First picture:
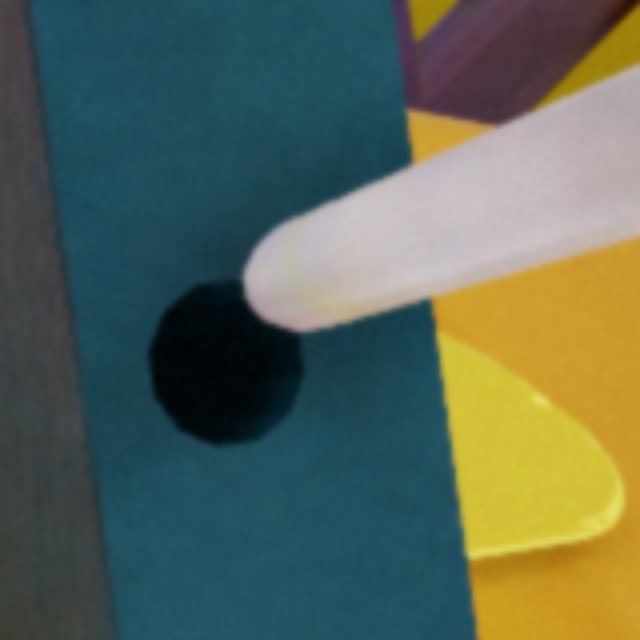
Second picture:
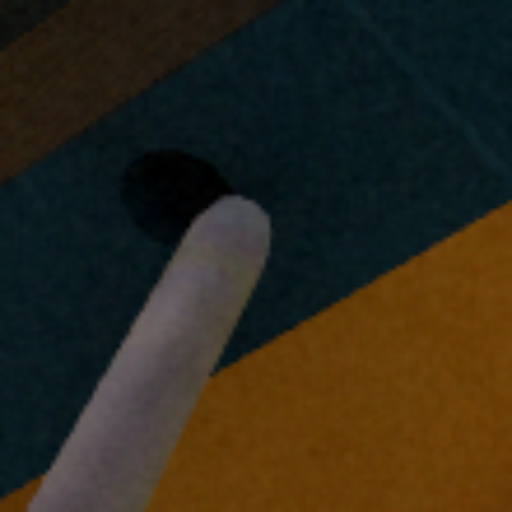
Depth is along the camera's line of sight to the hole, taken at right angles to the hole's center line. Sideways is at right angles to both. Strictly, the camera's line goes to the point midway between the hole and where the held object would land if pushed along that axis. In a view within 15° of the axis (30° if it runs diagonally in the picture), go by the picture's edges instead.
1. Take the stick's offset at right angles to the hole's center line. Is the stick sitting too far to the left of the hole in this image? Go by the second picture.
No

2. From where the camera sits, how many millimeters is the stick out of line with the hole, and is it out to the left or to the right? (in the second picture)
3.8 mm, to the right

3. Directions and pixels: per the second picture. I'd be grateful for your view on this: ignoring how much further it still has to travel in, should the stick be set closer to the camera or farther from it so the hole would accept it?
farther

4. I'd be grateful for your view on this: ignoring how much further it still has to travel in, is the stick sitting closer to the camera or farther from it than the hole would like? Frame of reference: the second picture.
closer

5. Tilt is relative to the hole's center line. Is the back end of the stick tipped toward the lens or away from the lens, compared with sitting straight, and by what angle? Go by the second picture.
Toward the lens, 5°

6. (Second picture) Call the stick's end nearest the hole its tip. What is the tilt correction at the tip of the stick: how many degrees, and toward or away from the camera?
5° toward the camera

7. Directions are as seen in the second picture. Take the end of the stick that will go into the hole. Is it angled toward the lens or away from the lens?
Away from the lens
